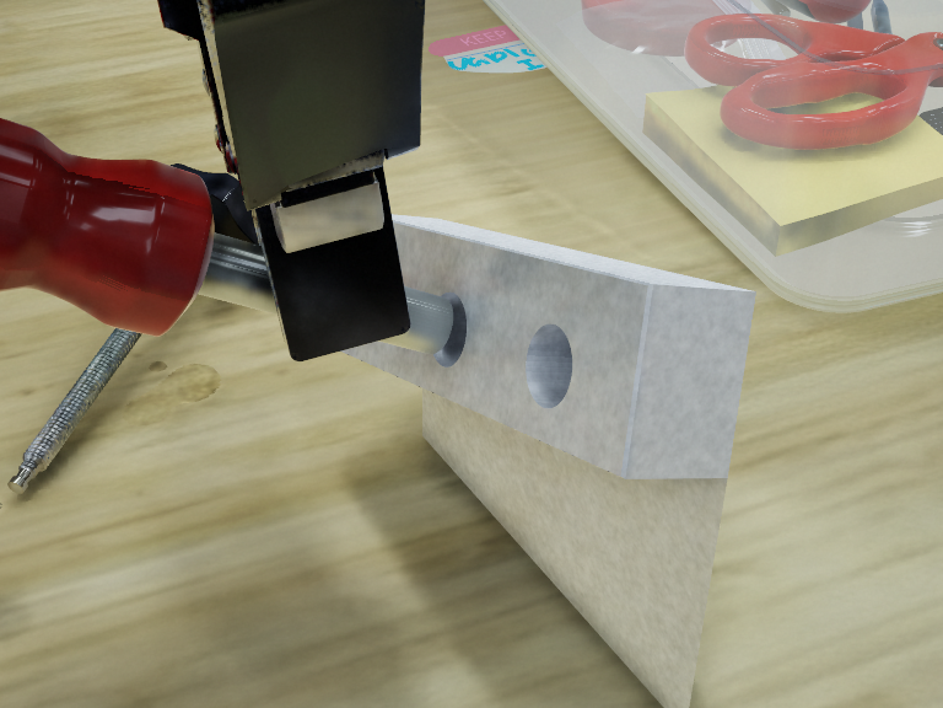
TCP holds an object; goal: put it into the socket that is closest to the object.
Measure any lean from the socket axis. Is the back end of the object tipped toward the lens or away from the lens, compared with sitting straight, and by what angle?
Away from the lens, 3°
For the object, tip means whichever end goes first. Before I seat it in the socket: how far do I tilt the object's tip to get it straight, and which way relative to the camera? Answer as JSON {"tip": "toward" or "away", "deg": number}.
{"tip": "away", "deg": 3}
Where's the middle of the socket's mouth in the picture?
(447,329)
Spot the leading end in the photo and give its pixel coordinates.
(440,326)
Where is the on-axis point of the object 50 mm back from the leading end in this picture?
(188,258)
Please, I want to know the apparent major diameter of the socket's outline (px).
75 px
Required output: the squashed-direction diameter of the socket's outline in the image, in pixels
37 px
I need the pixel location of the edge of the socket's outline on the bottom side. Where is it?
(445,367)
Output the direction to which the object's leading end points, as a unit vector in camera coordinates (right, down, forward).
[0.86, 0.23, 0.46]
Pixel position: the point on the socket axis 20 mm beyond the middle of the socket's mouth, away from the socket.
(352,324)
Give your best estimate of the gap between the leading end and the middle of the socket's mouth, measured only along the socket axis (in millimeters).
2.1 mm
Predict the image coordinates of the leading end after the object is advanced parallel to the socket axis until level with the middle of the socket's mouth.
(449,327)
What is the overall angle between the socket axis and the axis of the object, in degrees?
11°
